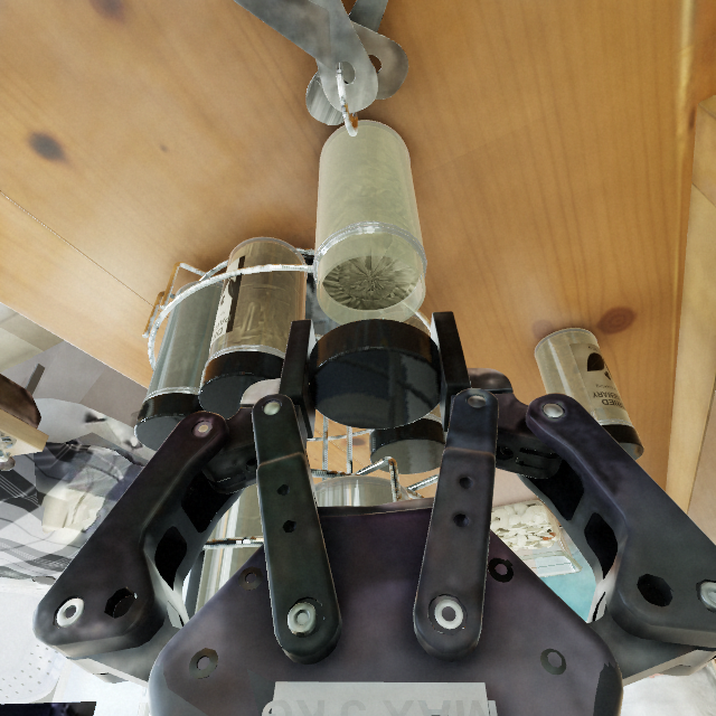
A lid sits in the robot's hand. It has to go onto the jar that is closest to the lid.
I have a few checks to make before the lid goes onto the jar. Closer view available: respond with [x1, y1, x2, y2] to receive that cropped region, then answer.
[270, 240, 490, 460]
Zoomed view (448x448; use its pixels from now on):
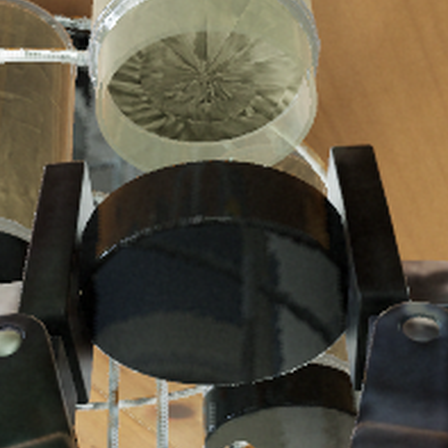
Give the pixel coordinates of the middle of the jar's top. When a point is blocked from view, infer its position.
(206, 111)
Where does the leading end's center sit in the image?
(213, 254)
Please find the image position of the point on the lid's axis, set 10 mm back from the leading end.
(215, 302)
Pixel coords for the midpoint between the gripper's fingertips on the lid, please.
(213, 196)
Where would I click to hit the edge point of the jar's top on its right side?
(318, 105)
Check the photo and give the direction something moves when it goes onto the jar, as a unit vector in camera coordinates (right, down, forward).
[-0.02, -0.80, 0.60]
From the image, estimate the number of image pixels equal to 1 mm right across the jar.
5.5
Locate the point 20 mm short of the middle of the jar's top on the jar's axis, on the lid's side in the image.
(210, 197)
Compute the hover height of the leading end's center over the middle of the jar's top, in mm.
27.6 mm
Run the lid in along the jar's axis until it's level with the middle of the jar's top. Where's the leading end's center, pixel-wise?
(207, 133)
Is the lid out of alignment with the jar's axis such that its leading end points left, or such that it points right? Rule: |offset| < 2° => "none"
none
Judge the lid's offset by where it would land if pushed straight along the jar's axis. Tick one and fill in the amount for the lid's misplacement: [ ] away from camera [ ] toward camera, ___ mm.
Away from camera, 5.8 mm
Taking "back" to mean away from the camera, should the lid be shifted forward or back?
forward
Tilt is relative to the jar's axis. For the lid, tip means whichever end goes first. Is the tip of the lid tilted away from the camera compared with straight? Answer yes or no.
yes
